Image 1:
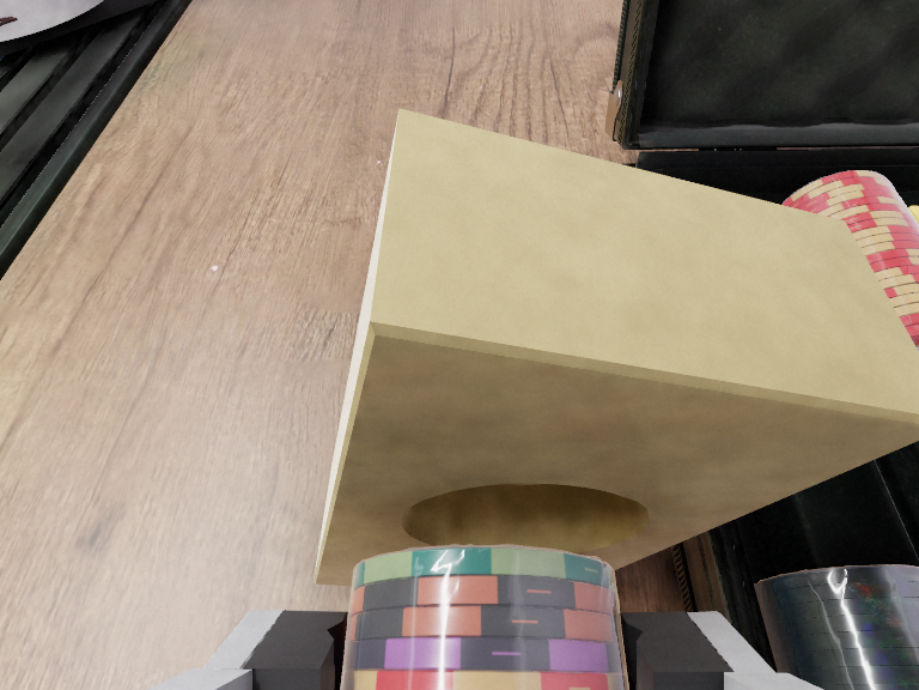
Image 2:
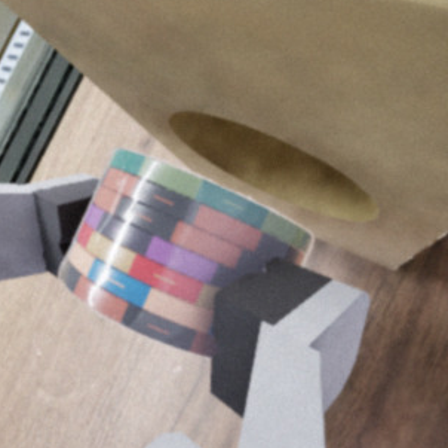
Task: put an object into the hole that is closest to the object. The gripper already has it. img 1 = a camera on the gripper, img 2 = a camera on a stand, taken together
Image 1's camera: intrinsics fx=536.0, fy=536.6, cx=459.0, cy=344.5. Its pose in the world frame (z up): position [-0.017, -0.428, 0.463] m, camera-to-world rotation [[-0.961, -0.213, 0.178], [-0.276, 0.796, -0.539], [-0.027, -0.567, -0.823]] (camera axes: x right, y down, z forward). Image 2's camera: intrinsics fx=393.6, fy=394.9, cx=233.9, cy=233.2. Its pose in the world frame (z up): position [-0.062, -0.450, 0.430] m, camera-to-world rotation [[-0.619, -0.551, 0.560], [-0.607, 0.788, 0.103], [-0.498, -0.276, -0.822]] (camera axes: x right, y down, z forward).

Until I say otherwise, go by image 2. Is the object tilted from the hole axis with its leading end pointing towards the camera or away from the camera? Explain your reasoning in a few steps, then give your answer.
If it were straight, the object would be seen about 83° from end-on
It's seen about 85° from end-on
Its back end leans 85 - 83 = 2° away from the camera, so its leading end points towards the camera
Answer: towards

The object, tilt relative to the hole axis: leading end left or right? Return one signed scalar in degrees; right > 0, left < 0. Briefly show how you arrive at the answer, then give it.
Leading end at x=217, y=193
20 mm back along its center line: x=175, y=288
If it were straight, that would be at x=172, y=287
The difference has a component of 2.8 px right
At about 5.23 px/mm, that's 2.8 / 5.23 = 0.5 mm
Its back end leans asin(0.5 / 20) = 1° that way, so its leading end points left
Answer: -1

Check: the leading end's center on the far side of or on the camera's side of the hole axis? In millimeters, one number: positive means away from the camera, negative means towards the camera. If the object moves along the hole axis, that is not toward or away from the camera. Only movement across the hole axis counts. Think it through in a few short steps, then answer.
Image 2: leading end at x=217, y=193, hole at x=270, y=173
Image 1: leading end at x=482, y=568, hole at x=523, y=526
Let g be the gap along the axis, d the offset away from image 2's camera, and s the offset to the right in image 2
s ≈ -7.7 mm
In image 2 it looks 7.7 mm out along the axis: 0.98 g + 0.22 d + 0.01 s = 7.7
In image 1 it looks -6.8 mm across the axis (right is positive): -0.66 d + 0.75 s = -6.8
Solving: g = 7.6 mm, d = 1.6 mm
Answer: 1.6
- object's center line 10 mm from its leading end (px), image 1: x=483, y=639
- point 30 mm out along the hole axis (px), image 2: x=203, y=317
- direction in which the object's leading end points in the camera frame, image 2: [0.40, -0.92, 0.01]
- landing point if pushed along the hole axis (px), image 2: x=234, y=157
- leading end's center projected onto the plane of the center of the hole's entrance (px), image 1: x=482, y=521

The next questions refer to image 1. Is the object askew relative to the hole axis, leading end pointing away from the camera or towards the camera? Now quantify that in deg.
2° towards

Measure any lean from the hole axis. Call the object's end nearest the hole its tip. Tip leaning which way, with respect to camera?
Toward the camera.
